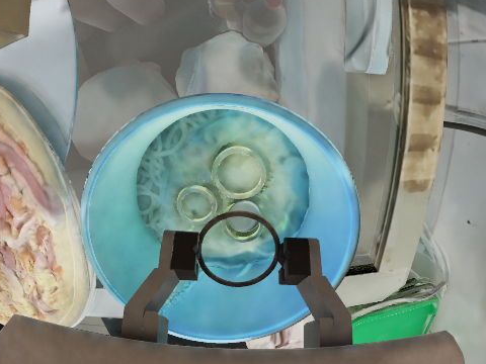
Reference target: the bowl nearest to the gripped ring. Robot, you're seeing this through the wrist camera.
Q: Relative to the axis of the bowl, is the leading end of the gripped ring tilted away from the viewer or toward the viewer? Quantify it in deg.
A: 6.8 deg away
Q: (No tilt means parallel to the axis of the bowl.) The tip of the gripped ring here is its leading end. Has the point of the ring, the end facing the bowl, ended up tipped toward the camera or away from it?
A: Away from it
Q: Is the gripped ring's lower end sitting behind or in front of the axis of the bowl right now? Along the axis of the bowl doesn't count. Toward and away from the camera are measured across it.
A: in front
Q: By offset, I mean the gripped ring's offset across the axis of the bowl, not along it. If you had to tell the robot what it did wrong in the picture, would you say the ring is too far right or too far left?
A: I'd say it's too far right.
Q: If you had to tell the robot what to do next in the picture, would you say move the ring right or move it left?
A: I'd say move it left.
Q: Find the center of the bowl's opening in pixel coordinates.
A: (217, 251)
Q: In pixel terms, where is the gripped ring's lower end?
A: (238, 250)
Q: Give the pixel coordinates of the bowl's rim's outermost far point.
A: (218, 339)
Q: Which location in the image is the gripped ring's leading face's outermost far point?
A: (237, 285)
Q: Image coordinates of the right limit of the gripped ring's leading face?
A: (279, 250)
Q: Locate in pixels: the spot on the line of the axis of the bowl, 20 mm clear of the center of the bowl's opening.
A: (216, 273)
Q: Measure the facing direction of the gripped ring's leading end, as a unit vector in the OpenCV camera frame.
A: [-0.04, -0.34, 0.94]
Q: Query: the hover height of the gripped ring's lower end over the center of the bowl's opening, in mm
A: 21.3
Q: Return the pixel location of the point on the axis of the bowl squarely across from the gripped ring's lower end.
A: (216, 274)
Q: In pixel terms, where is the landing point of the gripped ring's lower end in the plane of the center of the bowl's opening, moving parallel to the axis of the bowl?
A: (237, 228)
